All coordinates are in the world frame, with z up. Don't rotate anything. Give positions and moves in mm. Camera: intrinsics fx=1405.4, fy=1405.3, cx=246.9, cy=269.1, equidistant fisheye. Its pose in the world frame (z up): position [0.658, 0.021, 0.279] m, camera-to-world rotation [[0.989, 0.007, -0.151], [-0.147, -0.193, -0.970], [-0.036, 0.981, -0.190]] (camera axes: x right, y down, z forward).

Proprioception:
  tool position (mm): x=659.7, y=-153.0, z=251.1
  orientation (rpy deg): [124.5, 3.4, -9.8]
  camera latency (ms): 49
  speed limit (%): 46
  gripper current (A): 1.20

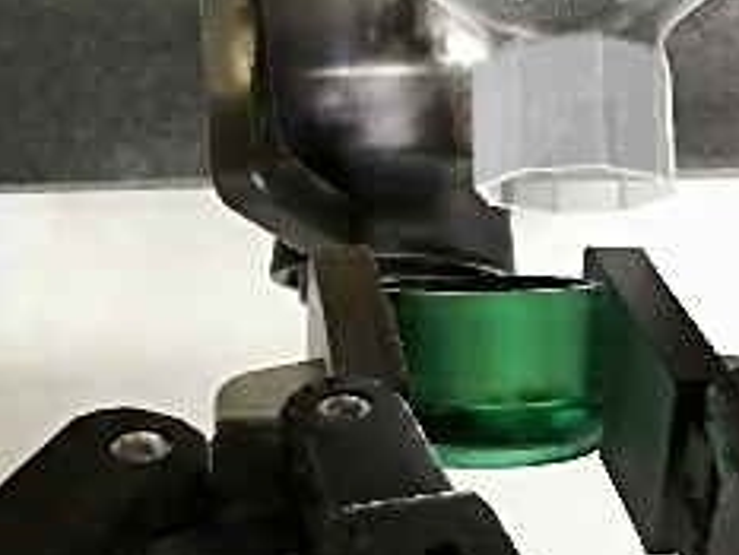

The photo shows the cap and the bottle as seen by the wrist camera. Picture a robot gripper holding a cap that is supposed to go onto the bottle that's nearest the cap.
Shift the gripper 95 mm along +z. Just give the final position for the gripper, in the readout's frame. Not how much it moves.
x=659.7, y=-153.0, z=346.1
